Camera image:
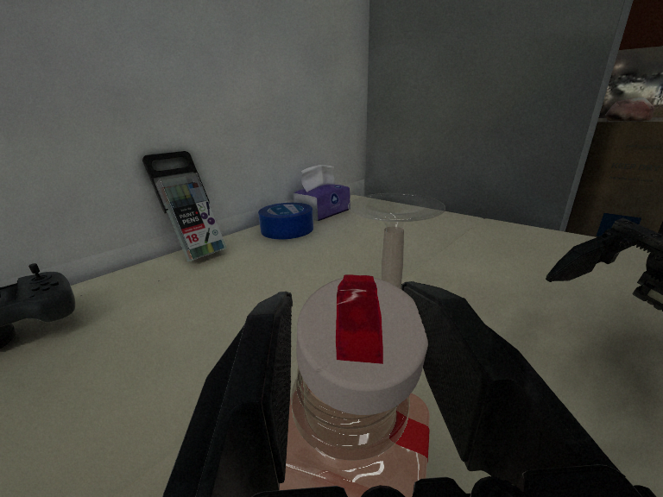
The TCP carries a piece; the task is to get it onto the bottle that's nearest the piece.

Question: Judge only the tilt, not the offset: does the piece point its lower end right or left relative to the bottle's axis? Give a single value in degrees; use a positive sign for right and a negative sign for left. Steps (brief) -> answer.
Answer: Lower end at [359, 348]
10 mm back along its center line: [361, 331]
If it were straight, that would be at [359, 322]
The difference has a component of 1.6 px right
At about 3.3 px/mm, that's 1.6 / 3.3 = 0.5 mm
Its back end leans asin(0.5 / 10) = 3° that way, so its lower end points left
So: -3
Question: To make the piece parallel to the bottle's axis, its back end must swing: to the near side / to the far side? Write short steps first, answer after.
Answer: If it were straight, the piece would be seen about 48° from end-on
It's seen about 29° from end-on
Its back end leans 48 - 29 = 19° to the near side, so its lower end points to the far side
So: Far side
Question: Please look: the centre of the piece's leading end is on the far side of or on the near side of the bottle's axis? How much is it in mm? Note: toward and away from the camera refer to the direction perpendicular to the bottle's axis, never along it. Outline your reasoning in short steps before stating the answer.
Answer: Lower end at [359, 348], bottle at [349, 366]
Gap along the axis ≈ 8.4 mm
Pushed straight on, it lands at [359, 367]
Its miss has a component of 1.3 px to the near side
Scale that way ≈ 2.27 px/mm
Offset = 1.3 / 2.27 = 0.6 mm
So: 0.6 mm to the near side
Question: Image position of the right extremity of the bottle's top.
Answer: [403, 367]
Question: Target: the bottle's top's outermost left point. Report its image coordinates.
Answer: [297, 365]
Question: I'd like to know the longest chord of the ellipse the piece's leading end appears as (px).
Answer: 127
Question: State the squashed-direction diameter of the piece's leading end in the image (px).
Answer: 116
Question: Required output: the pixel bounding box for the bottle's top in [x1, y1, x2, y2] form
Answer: [296, 332, 403, 412]
